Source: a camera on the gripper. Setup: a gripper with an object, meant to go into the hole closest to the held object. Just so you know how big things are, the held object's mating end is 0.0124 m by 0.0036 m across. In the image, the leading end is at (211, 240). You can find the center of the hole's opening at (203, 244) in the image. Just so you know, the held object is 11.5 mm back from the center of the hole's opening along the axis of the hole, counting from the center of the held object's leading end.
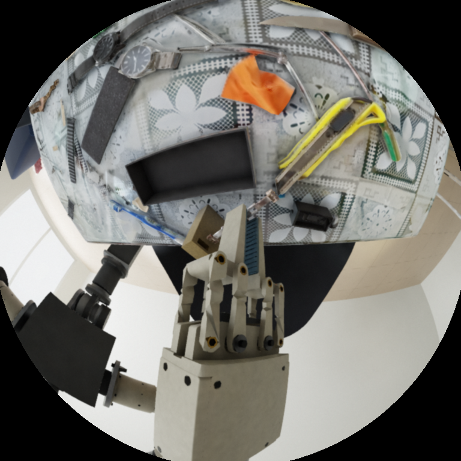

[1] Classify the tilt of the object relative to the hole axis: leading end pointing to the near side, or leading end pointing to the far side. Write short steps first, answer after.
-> If it were straight, the object would be seen about 52° from end-on
It's seen about 55° from end-on
Its back end leans 55 - 52 = 3° to the far side, so its leading end points to the near side
Final answer: near side
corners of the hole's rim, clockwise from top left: (199, 237), (209, 246), (207, 251), (197, 242)
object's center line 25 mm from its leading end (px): (228, 228)
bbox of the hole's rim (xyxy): [197, 237, 209, 251]
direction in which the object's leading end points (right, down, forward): [-0.73, 0.51, 0.46]
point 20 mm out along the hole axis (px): (216, 237)
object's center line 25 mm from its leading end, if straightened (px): (228, 230)
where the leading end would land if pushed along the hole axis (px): (203, 244)
